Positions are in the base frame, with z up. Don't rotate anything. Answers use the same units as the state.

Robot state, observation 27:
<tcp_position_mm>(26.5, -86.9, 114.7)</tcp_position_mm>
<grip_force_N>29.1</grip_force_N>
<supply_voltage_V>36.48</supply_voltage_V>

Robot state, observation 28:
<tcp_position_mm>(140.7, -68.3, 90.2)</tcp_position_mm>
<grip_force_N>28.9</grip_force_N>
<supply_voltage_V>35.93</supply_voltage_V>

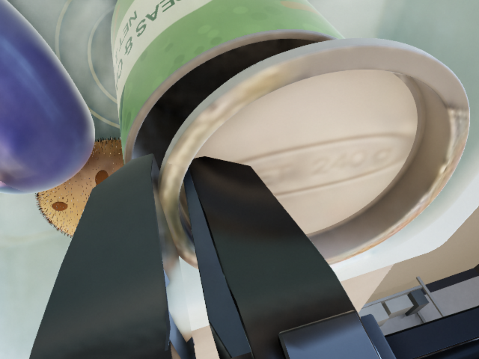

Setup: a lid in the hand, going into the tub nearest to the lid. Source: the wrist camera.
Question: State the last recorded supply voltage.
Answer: 35.93 V
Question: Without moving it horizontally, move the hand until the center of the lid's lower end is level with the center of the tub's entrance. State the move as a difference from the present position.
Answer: (0.0, 0.0, -7.7)
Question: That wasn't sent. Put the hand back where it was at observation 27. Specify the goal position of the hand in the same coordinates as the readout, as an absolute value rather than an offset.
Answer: (26.5, -86.9, 114.7)
